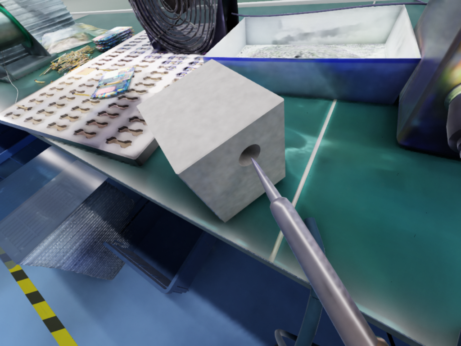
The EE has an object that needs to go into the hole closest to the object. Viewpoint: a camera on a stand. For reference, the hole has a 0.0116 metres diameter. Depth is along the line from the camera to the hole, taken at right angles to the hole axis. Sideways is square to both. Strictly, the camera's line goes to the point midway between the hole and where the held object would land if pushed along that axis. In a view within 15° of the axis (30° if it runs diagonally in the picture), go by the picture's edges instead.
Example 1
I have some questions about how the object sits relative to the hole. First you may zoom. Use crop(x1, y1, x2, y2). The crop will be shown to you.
crop(200, 110, 300, 210)
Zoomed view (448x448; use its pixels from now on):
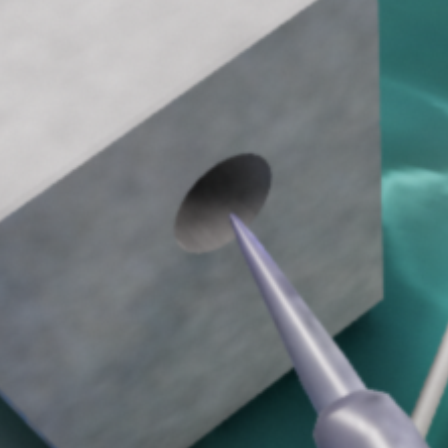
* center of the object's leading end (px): (231, 215)
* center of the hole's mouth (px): (223, 205)
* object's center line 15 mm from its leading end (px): (308, 345)
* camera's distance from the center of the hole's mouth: 7.9 cm
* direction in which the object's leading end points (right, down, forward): [-0.40, -0.80, 0.44]
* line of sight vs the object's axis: 63°
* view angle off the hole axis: 56°
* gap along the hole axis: 1 mm
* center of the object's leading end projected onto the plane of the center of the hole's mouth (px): (222, 207)
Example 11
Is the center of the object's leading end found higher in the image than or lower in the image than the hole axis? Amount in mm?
0 mm
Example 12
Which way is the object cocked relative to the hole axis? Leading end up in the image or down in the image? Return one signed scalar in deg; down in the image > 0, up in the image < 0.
-14
